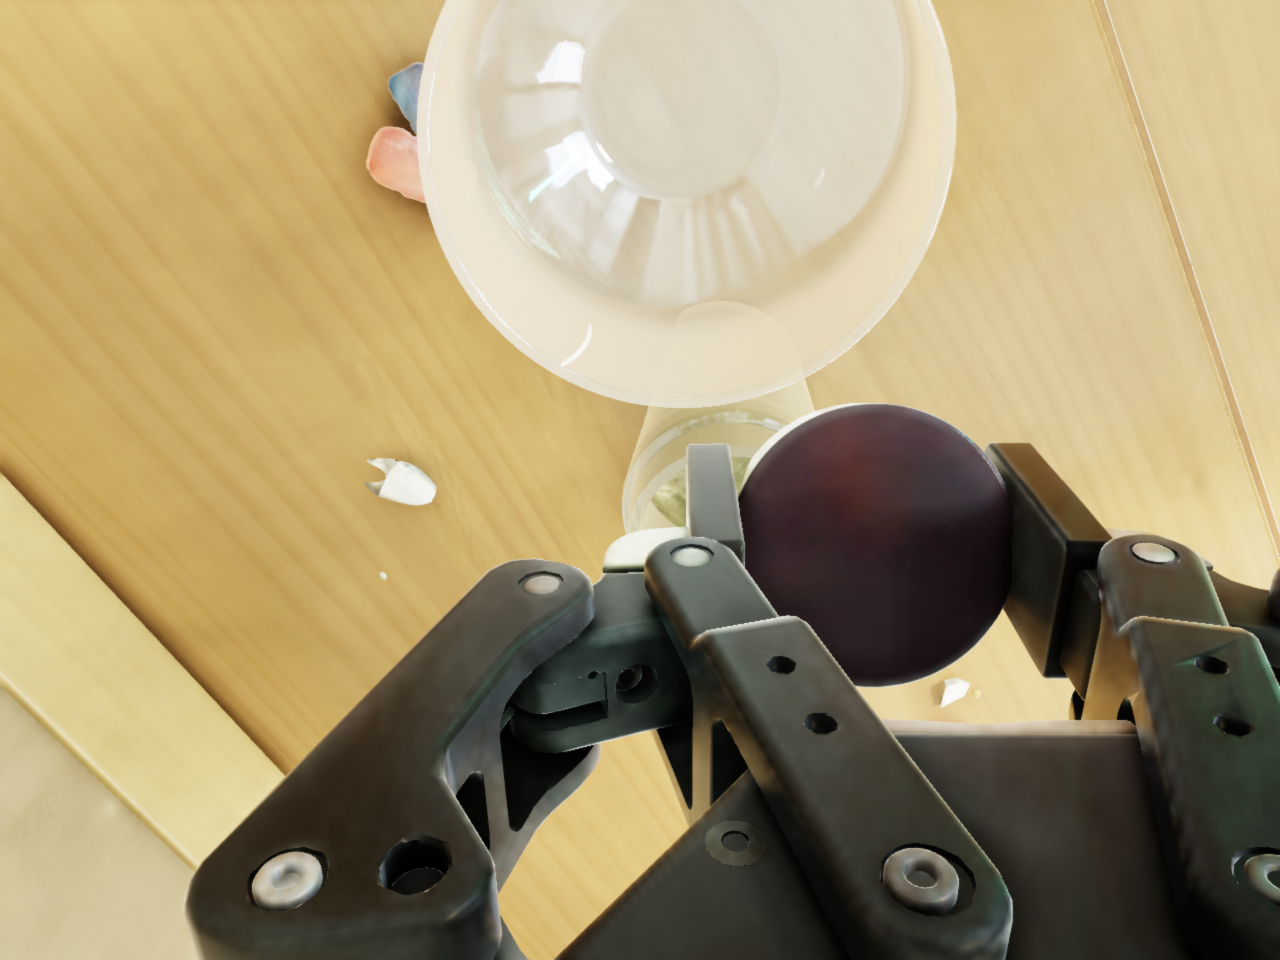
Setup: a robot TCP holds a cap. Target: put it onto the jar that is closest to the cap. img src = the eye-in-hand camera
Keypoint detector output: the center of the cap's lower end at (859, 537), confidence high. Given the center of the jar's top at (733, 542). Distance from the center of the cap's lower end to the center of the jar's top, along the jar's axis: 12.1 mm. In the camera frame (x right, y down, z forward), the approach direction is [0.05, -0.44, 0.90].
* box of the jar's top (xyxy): [626, 445, 839, 630]
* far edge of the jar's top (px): (752, 629)
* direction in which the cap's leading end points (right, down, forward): [0.03, -0.07, 1.00]
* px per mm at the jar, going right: 5.5
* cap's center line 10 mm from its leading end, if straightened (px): (869, 569)
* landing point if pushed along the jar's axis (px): (848, 503)
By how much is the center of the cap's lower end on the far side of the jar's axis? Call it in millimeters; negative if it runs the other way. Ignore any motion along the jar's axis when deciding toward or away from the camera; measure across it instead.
-3.6
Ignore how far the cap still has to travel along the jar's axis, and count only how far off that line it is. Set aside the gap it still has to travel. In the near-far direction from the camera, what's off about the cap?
It's too near the camera.
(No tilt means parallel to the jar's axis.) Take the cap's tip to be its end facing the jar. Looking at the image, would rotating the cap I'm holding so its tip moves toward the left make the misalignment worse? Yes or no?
Yes
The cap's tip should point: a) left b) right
b
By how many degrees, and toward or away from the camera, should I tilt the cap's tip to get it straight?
21 degrees, toward the camera.
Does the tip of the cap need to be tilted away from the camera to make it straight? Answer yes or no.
no
